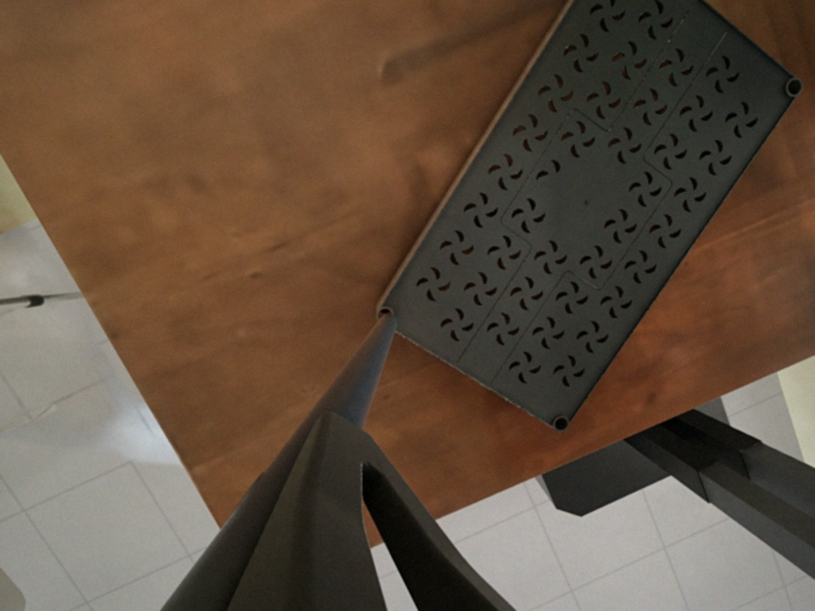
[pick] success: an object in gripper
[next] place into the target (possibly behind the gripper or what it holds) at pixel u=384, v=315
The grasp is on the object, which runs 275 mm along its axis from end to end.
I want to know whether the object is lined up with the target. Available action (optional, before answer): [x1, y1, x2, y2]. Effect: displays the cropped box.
[340, 280, 440, 380]
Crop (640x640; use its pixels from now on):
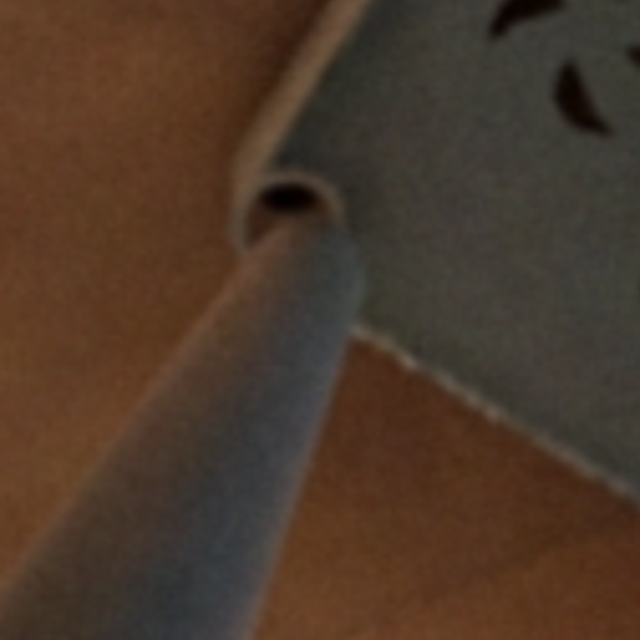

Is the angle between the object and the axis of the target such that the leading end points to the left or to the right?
right

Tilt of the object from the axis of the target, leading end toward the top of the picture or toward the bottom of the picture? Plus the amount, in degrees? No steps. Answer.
1.3° down

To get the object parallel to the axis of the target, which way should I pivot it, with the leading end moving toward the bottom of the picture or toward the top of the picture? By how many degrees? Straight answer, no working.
1.3° up

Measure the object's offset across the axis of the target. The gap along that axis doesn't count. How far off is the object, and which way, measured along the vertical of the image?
3.9 mm toward the bottom

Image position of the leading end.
(314, 262)

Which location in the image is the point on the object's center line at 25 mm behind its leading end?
(300, 289)

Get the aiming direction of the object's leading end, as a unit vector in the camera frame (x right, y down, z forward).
[0.02, -0.09, 1.00]

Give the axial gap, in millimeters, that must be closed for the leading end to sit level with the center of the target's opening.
Unclear from nearly end-on: probably 0 to 17 mm. A side view would help.

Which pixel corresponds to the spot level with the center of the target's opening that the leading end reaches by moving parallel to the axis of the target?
(314, 253)

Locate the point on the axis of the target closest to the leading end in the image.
(287, 235)

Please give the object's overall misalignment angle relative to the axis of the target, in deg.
4.7
